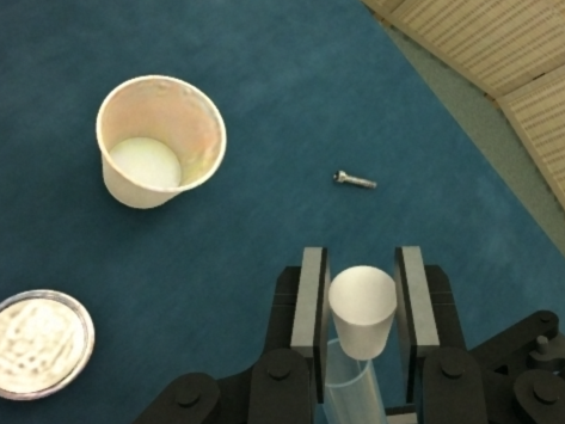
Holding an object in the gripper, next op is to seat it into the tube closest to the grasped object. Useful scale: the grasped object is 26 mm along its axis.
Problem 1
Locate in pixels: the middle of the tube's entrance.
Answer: [340, 359]
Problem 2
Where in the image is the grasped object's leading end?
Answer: [362, 339]
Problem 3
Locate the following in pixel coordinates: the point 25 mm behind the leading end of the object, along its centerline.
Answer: [363, 295]
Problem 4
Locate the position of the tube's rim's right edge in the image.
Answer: [366, 351]
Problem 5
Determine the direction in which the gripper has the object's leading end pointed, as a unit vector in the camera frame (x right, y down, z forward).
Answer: [0.01, 0.73, 0.68]
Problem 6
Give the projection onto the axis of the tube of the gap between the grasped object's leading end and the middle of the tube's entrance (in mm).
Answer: 8.5 mm
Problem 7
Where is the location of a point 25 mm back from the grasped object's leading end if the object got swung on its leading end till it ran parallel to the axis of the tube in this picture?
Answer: [347, 281]
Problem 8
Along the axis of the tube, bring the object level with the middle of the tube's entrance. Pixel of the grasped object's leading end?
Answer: [367, 357]
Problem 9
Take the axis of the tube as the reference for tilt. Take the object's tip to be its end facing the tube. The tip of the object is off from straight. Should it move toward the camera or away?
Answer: toward
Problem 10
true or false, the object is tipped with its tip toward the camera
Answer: false
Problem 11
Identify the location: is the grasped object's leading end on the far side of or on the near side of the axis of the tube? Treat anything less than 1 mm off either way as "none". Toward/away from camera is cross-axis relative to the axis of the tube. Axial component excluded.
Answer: near side
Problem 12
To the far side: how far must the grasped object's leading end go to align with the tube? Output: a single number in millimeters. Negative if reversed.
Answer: 2.5
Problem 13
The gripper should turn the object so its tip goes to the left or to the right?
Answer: So the tip goes to the right.
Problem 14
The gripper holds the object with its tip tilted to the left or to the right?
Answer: The tip is tilted to the left.
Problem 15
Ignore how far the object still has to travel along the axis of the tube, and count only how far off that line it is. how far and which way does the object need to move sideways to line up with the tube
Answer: 9.1 mm left
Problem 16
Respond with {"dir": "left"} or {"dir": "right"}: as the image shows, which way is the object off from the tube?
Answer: {"dir": "right"}
